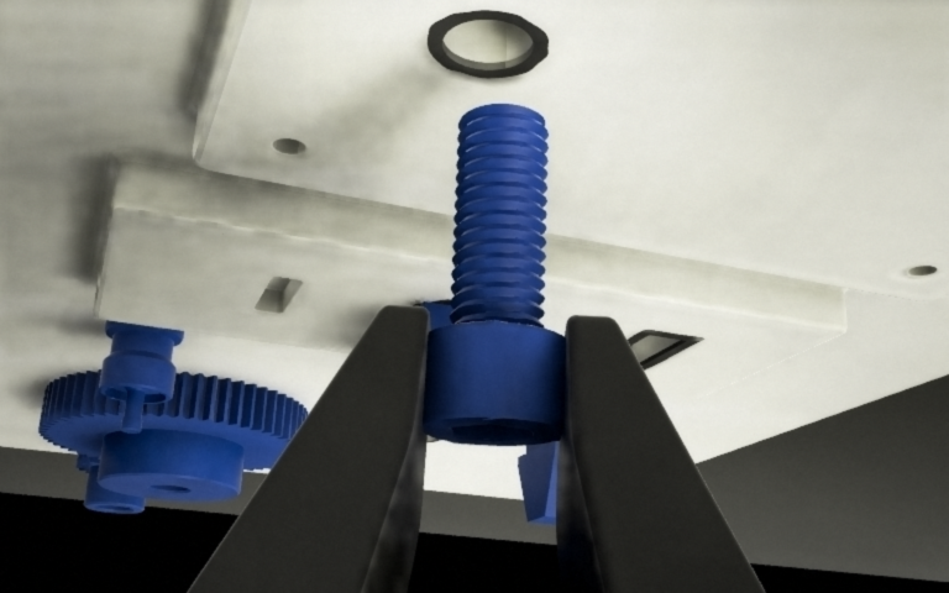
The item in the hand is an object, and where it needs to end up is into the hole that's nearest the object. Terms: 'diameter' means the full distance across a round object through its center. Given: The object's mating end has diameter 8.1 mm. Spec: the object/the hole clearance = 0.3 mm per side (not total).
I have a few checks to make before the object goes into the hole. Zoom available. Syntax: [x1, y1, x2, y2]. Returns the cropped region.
[190, 0, 740, 550]
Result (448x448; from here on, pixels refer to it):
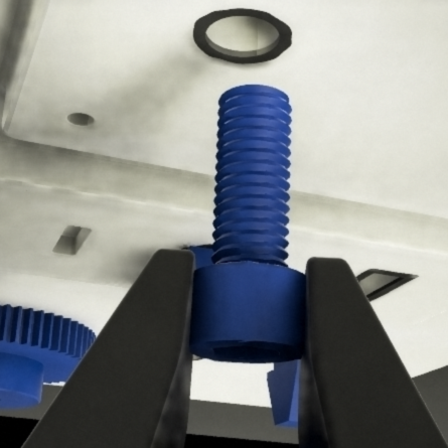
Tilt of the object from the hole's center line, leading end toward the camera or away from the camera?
Toward
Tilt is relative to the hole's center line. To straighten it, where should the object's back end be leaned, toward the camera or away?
It should be leaned toward the camera.
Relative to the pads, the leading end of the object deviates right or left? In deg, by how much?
0.8° left
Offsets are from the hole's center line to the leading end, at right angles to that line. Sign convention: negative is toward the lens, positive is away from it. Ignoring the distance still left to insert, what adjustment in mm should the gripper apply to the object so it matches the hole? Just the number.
3.7
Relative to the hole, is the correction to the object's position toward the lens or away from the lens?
Away from the lens
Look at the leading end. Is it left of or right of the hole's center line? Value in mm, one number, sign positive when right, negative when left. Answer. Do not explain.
+1.7
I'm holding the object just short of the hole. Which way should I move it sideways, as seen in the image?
Left.
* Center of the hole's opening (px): (242, 37)
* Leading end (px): (255, 101)
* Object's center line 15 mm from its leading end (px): (250, 229)
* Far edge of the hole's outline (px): (242, 57)
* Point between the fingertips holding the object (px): (262, 268)
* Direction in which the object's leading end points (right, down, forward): [0.04, -0.96, 0.29]
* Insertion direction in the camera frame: [0.03, -0.94, 0.35]
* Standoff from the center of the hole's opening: 10.6 mm
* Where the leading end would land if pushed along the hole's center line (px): (257, 19)
